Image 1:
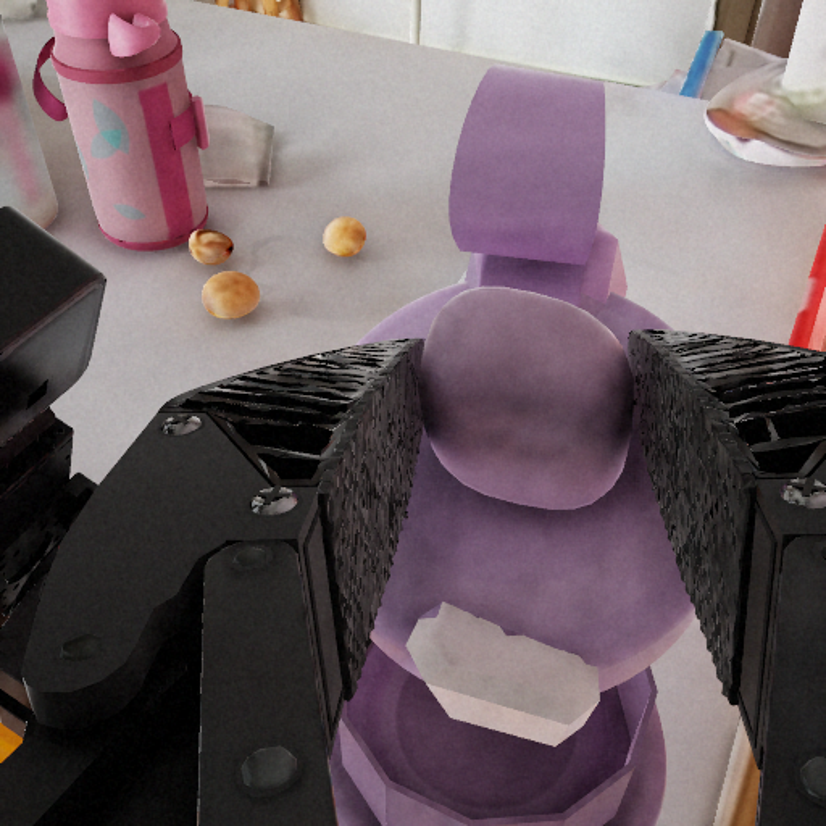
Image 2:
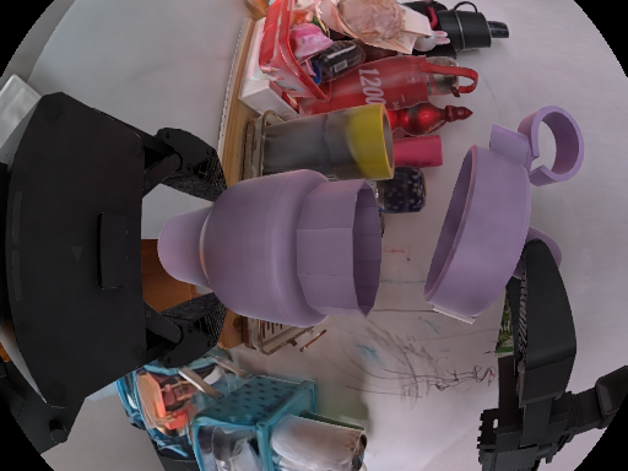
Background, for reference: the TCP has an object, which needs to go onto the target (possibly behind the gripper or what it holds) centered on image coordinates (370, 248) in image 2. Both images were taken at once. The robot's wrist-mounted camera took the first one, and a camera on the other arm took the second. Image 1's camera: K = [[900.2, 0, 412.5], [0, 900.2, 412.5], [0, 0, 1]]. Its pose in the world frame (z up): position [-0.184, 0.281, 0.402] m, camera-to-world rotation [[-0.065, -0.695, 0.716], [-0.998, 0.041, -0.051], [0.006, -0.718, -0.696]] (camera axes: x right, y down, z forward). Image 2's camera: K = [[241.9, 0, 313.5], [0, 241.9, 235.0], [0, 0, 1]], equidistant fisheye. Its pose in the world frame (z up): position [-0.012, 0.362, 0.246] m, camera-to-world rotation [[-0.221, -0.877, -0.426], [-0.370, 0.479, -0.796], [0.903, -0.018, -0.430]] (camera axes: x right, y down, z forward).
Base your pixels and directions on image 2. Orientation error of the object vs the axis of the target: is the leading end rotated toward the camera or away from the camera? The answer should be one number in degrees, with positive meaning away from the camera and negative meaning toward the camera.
0

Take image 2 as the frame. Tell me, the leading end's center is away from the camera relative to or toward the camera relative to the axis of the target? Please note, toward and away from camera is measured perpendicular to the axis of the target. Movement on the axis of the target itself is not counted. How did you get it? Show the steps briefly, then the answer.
Image 2: leading end at (449, 222), target at (370, 248)
Image 1: leading end at (518, 503), target at (493, 664)
Let g be the gap along the axis, d the offset away from image 2's camera, and s the offset downward in image 2
s ≈ -12.4 mm
In image 2 it looks 40.2 mm out along the axis: 0.98 g + 0.21 d + 0.01 s = 40.2
In image 1 it looks 0.8 mm across the axis (right is positive): 0.97 d - 0.25 s = 0.8
Solving: g = 41.7 mm, d = -2.4 mm
So: Toward

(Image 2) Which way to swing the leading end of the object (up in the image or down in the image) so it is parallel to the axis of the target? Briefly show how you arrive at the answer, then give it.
Leading end at (449, 222)
30 mm back along its center line: (501, 242)
If it were straight, that would be at (504, 221)
The difference has a component of 20.8 px down in the image
At about 2.04 px/mm, that's 20.8 / 2.04 = 10.2 mm
Its tail end leans asin(10.2 / 30) = 20° that way, so its leading end points up in the image
So: Down

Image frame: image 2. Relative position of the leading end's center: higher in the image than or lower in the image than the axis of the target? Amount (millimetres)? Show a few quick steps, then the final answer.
Leading end at (449, 222), target at (370, 248)
Gap along the axis ≈ 41.8 mm
Pushed straight on, it lands at (369, 225)
Its miss has a component of 23.6 px up in the image
Scale that way ≈ 1.9 px/mm
Offset = 23.6 / 1.9 = 12.4 mm
So: Higher, 12.4 mm

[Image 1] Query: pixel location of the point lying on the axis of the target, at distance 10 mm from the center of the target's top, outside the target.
(496, 640)

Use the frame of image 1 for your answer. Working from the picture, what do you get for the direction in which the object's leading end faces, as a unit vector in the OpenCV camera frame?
[0.13, 0.46, 0.88]

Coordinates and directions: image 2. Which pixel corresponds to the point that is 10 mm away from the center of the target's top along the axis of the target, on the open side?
(389, 248)

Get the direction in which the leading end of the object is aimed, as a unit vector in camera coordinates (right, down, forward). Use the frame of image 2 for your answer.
[-0.86, -0.32, 0.40]

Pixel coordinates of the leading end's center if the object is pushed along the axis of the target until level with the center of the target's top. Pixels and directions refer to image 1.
(502, 617)
